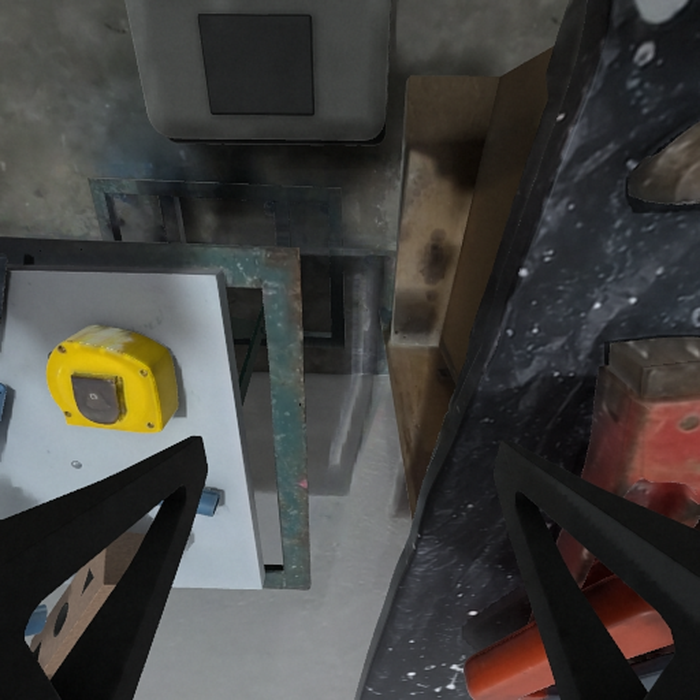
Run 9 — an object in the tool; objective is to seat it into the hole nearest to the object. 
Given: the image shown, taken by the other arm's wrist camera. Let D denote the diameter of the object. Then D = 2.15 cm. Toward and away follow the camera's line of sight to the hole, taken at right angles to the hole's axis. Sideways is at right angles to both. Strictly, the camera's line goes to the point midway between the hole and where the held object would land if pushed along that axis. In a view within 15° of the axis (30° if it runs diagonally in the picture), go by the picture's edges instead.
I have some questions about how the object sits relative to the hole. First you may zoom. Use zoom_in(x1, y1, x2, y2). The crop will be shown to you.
zoom_in(10, 540, 150, 680)
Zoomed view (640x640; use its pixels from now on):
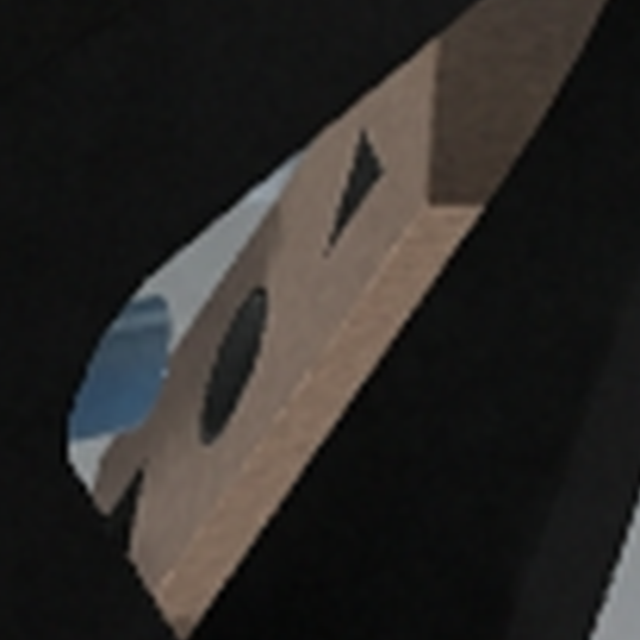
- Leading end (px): [146, 360]
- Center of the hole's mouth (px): [234, 363]
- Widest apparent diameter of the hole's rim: 150 px
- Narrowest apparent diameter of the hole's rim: 34 px
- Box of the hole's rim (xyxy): [204, 294, 264, 435]
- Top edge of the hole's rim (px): [258, 294]
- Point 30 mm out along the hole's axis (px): [50, 367]
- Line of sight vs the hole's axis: 74°
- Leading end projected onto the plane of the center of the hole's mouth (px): [231, 358]
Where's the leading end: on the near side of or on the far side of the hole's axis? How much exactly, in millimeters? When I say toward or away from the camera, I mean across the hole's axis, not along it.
Can't tell exactly from this view: probably between 11.0 mm to the near side and 6.0 mm to the far side. A closer look or another angle would help.
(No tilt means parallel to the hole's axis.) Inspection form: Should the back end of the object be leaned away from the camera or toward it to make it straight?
The back end should be leaned 5° away from the camera.
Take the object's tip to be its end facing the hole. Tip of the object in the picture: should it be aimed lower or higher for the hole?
lower
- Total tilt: 12°
